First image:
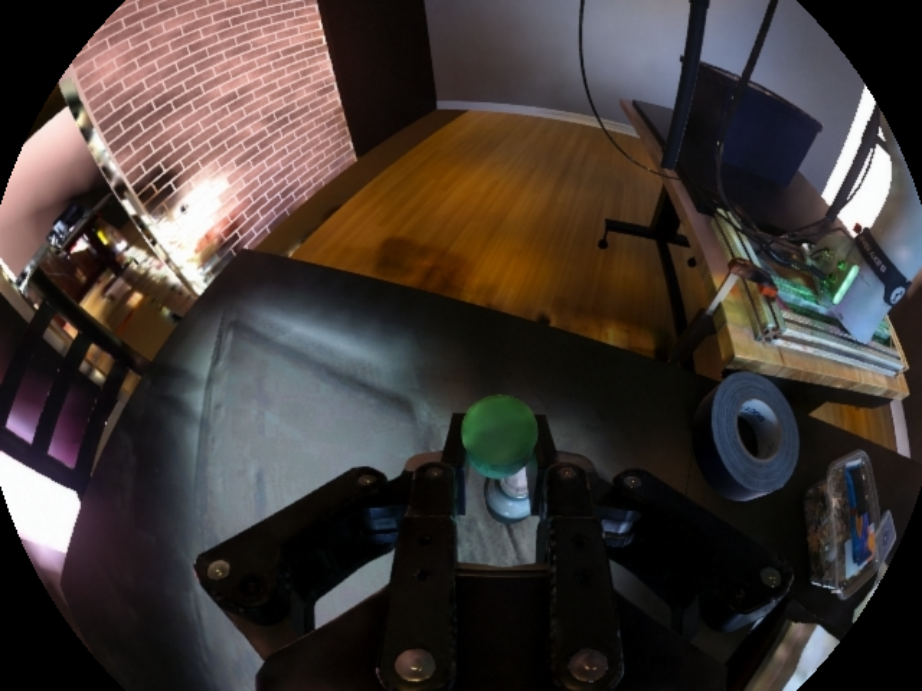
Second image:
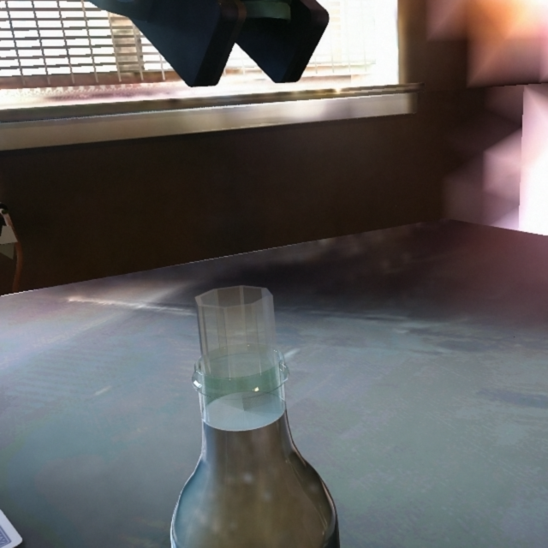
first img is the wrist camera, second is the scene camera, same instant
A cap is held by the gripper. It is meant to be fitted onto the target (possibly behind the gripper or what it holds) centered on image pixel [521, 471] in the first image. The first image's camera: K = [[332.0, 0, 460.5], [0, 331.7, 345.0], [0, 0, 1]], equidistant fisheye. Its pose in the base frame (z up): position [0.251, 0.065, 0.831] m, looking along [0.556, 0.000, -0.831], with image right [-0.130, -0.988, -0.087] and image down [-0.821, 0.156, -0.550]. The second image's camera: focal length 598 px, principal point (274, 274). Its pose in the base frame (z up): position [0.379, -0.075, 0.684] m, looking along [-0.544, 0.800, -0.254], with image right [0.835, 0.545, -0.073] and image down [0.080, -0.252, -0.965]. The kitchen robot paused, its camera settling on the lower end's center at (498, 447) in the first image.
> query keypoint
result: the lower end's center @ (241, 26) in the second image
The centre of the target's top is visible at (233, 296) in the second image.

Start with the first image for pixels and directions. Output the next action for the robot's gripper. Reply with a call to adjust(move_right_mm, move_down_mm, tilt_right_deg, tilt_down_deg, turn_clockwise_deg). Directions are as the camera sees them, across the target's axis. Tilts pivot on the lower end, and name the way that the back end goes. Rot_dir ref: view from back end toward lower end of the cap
adjust(14.8, -3.1, 0, 0, 0)
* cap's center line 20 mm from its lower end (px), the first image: (499, 431)
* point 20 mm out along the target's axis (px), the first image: (525, 464)
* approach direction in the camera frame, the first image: [0.09, 0.55, 0.83]
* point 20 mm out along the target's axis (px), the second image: (226, 219)
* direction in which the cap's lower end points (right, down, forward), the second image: [0.08, 0.96, 0.26]
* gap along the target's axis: 6.7 cm
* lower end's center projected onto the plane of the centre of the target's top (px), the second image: (262, 280)
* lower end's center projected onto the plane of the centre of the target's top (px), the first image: (496, 478)
